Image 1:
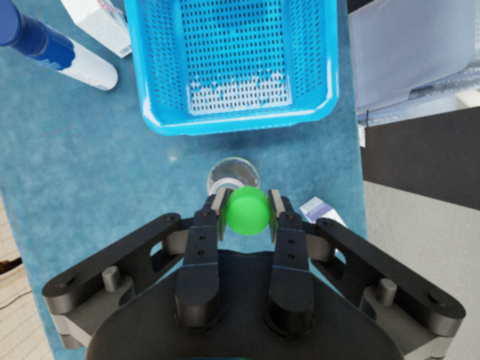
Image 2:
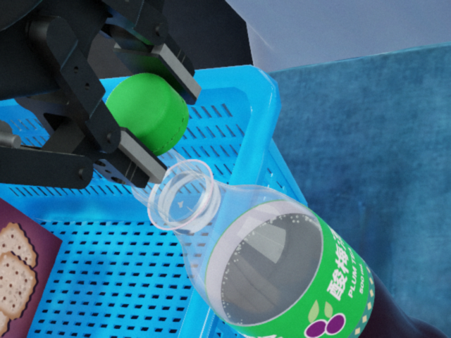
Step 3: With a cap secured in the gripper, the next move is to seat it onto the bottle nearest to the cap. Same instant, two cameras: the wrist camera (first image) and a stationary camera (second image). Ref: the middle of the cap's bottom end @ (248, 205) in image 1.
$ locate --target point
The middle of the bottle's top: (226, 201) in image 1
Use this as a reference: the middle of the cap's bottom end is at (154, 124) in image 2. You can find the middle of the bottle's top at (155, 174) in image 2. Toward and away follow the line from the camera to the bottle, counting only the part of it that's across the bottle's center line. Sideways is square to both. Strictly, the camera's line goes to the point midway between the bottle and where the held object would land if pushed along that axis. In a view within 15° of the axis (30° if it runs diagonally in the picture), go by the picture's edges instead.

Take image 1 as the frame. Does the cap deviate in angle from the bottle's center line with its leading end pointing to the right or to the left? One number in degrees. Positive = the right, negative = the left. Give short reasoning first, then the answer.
Leading end at (248, 205)
10 mm back along its center line: (247, 212)
If it were straight, that would be at (248, 209)
The difference has a component of 0.4 px to the left
At about 1.46 px/mm, that's 0.4 / 1.46 = 0.3 mm
Its back end leans asin(0.3 / 10) = 2° that way, so its leading end points to the right
Answer: 2
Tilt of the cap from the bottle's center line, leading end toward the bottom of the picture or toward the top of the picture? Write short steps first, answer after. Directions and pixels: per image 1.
Leading end at (248, 205)
10 mm back along its center line: (247, 212)
If it were straight, that would be at (248, 209)
The difference has a component of 2.7 px toward the bottom of the picture
At about 1.42 px/mm, that's 2.7 / 1.42 = 1.9 mm
Its back end leans asin(1.9 / 10) = 11° that way, so its leading end points toward the top of the picture
Answer: Up
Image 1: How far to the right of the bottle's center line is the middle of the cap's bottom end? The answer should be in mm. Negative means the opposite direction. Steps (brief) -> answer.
Leading end at (248, 205), bottle at (226, 201)
Gap along the axis ≈ 11.3 mm
Pushed straight on, it lands at (247, 201)
Its miss has a component of 21.3 px to the right
Scale that way ≈ 1.27 px/mm
Offset = 21.3 / 1.27 = 16.8 mm
Answer: 16.8
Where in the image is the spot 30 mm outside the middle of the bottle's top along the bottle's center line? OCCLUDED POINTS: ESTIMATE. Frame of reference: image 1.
(222, 213)
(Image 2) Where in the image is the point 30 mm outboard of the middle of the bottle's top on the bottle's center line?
(109, 136)
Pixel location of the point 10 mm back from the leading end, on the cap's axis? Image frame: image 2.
(143, 112)
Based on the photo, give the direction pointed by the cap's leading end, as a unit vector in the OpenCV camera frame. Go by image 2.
[0.42, 0.44, 0.79]
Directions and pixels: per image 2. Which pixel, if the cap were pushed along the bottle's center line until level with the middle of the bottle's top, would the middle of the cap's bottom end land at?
(171, 138)
